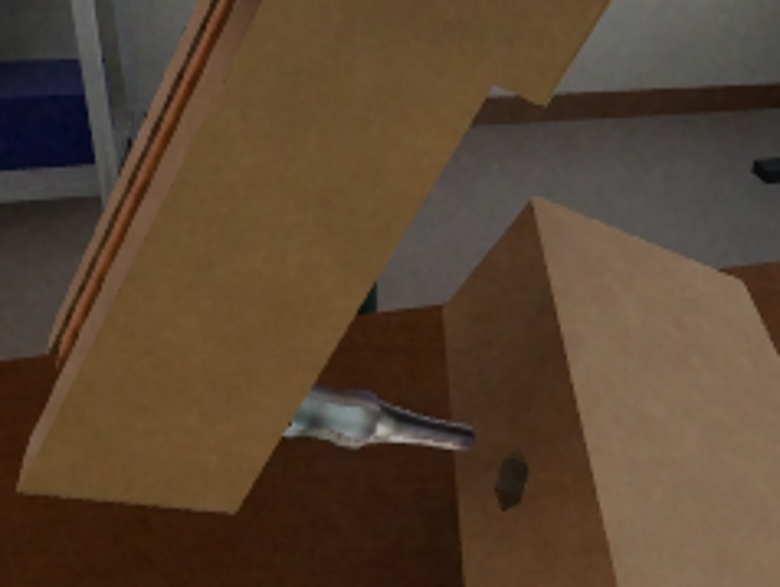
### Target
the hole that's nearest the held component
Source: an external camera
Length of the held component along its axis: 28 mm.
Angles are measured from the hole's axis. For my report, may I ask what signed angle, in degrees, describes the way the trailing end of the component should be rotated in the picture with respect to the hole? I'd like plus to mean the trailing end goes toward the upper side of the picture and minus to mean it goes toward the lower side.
+3°
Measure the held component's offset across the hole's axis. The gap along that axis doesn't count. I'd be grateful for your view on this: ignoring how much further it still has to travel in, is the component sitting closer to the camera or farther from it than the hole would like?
closer
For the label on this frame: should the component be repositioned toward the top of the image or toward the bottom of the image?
Bottom
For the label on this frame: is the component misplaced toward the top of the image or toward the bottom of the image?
Top
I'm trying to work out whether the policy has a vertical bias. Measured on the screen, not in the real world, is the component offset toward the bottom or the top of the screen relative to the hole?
Top
